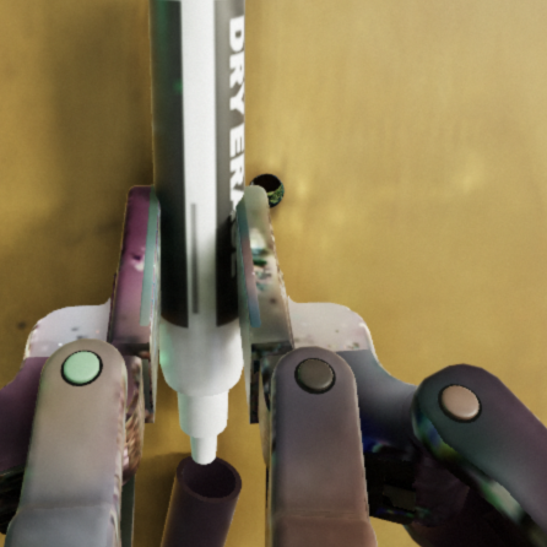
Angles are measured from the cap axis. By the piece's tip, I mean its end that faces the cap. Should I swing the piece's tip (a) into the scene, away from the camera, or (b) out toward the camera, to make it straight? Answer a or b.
b
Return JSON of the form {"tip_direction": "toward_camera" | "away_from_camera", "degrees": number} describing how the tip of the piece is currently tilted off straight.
{"tip_direction": "away_from_camera", "degrees": 6}
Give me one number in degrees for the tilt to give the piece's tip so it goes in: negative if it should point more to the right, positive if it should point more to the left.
+12°
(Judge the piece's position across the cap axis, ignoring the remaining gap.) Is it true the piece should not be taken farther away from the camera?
No
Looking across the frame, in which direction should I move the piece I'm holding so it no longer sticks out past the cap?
To the right.
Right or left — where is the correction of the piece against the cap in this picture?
Right
